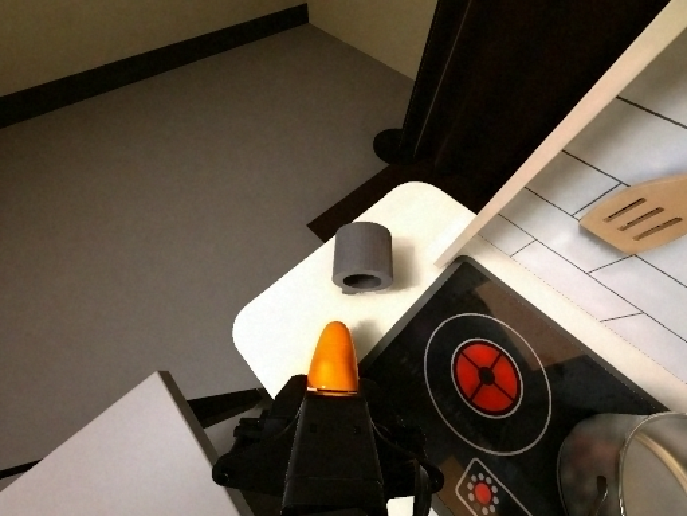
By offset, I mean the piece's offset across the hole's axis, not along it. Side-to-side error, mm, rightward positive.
-19 mm
